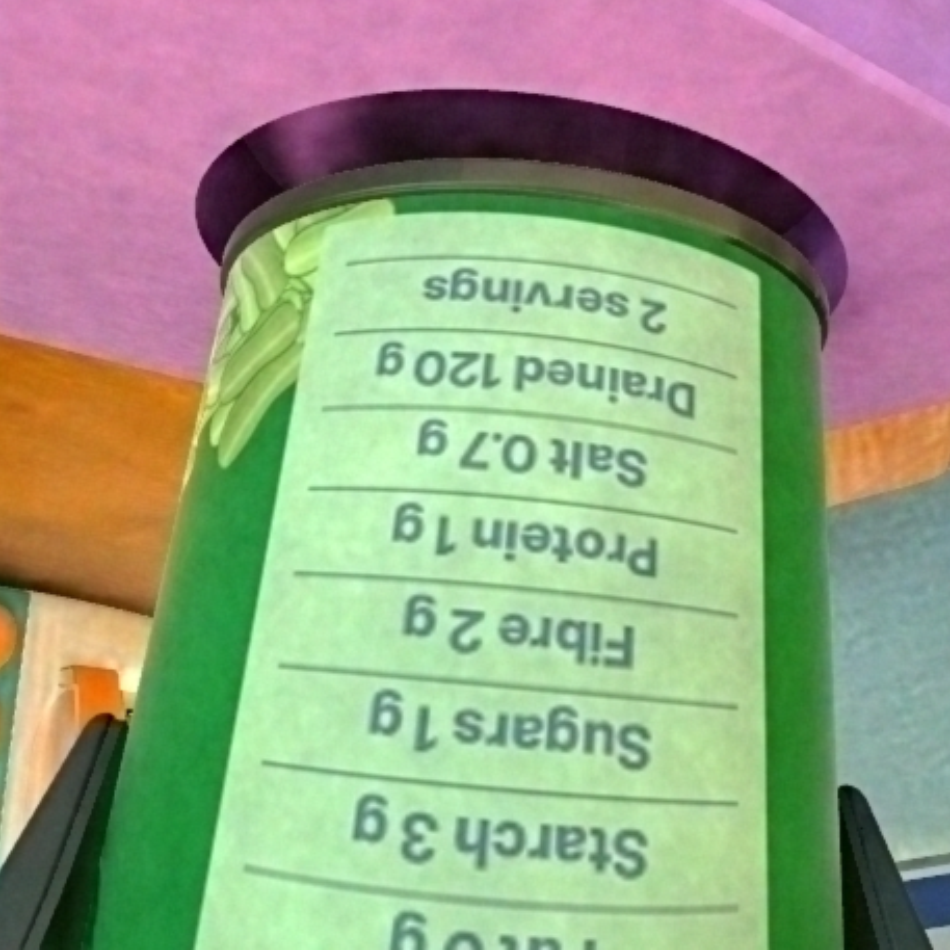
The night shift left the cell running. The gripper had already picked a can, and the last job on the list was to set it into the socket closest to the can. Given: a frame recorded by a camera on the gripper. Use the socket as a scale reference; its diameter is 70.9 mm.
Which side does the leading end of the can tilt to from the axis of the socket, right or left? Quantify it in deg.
Left, 1°
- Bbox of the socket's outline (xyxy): [196, 90, 847, 389]
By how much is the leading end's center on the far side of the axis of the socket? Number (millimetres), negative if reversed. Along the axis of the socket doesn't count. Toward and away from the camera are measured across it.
5.1
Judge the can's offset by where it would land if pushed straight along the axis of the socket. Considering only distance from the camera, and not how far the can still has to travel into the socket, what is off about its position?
It is too far from the camera
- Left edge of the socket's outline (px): (207, 250)
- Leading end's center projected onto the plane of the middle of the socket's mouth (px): (524, 305)
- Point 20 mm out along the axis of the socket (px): (496, 456)
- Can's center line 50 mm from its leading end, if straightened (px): (470, 781)
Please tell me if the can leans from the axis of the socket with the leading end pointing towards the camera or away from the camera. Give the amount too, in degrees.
0°
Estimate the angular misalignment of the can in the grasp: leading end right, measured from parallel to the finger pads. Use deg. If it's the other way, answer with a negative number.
-1
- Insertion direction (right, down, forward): [0.11, -0.93, 0.35]
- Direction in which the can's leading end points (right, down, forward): [0.09, -0.93, 0.35]
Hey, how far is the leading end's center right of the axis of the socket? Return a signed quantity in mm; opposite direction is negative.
1.1
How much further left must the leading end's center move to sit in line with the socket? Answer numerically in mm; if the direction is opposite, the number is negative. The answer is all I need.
1.1
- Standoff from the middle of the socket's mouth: 1.8 mm
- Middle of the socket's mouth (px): (516, 286)
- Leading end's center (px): (522, 318)
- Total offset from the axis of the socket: 5.2 mm
